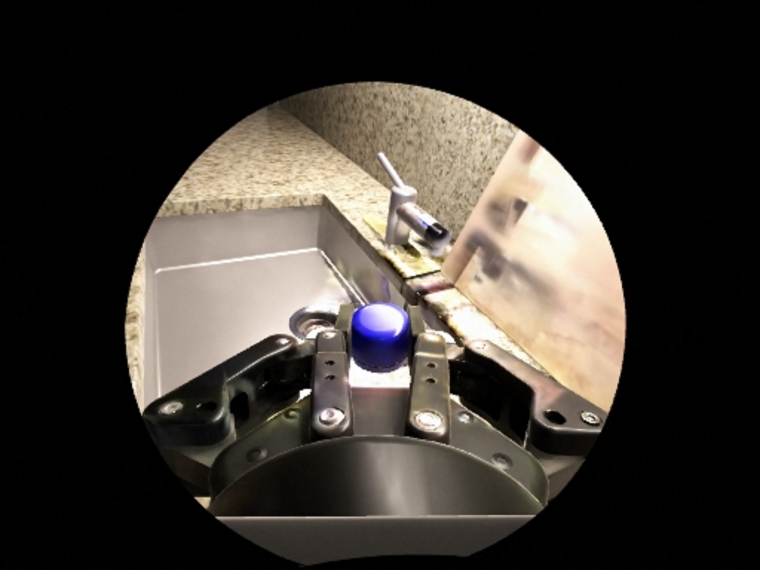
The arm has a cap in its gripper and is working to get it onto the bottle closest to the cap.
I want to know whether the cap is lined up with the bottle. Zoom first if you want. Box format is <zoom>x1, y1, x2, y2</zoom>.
<zoom>310, 300, 460, 450</zoom>
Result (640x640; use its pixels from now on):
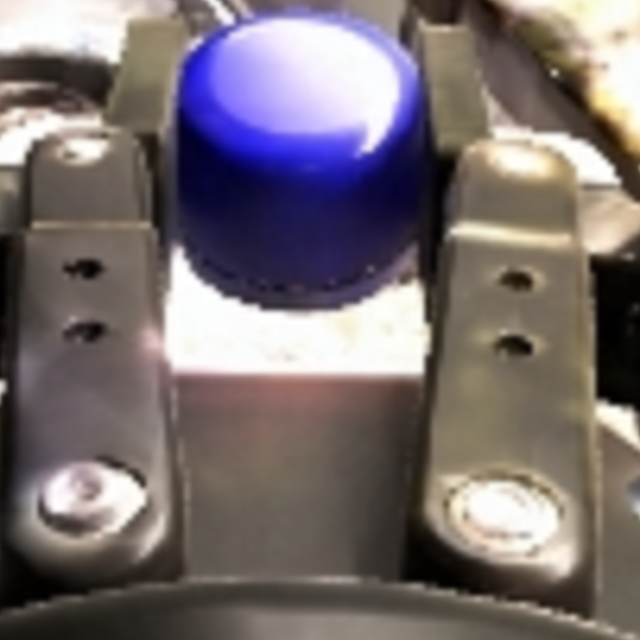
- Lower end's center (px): (298,222)
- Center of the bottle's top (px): (272,309)
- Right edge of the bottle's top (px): (371,327)
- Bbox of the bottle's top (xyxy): [171, 235, 371, 391]
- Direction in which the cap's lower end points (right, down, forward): [0.01, 0.83, 0.56]
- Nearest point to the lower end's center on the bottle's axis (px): (282,246)

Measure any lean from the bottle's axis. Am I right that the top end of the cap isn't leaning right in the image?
Yes

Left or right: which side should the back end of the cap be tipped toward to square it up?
Right

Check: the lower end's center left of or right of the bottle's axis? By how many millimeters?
Right, 1.5 mm

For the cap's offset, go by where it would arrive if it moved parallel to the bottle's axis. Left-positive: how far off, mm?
-1.5 mm

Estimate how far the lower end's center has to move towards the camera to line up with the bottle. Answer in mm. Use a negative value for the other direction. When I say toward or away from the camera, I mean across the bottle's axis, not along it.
4.4

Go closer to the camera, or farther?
Closer.
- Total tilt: 8 degrees
